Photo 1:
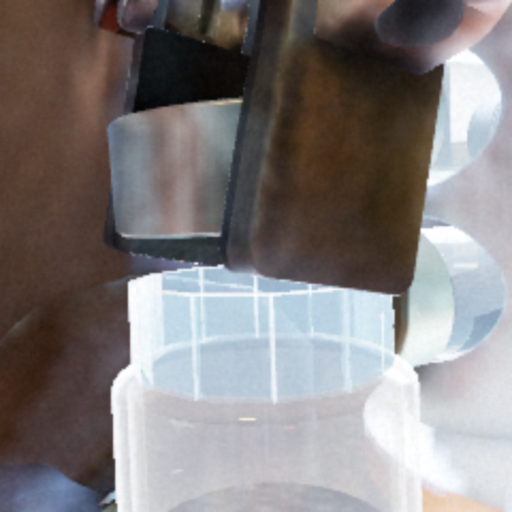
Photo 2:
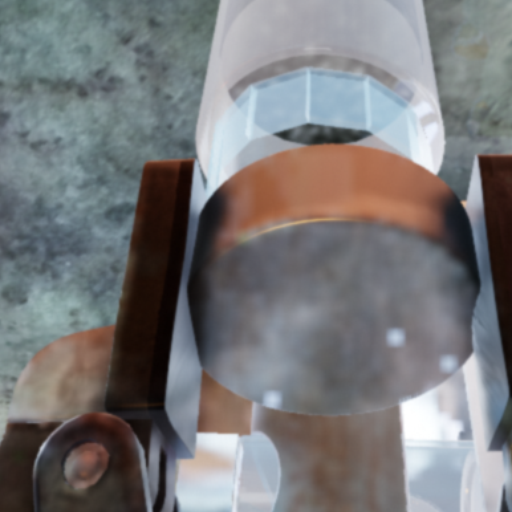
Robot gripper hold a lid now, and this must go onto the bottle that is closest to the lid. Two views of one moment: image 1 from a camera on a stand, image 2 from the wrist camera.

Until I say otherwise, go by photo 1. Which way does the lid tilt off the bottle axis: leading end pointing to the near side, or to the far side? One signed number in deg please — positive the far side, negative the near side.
1
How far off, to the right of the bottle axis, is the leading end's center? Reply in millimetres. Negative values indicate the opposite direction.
1.1
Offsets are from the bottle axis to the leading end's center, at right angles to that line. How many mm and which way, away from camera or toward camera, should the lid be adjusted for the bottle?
2.9 mm toward the camera.
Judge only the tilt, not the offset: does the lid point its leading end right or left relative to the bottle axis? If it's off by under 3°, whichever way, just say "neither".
neither
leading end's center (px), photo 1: (267, 224)
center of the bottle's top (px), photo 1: (261, 276)
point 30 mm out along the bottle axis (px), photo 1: (253, 60)
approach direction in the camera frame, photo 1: [0.04, 1.00, 0.05]
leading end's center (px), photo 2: (334, 251)
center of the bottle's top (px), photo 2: (321, 207)
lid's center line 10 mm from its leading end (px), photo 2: (335, 300)
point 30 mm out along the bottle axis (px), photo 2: (319, 366)
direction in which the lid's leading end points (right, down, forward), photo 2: [-0.06, -0.65, 0.76]
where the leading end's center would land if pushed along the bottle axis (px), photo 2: (334, 218)
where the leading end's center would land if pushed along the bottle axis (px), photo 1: (268, 273)
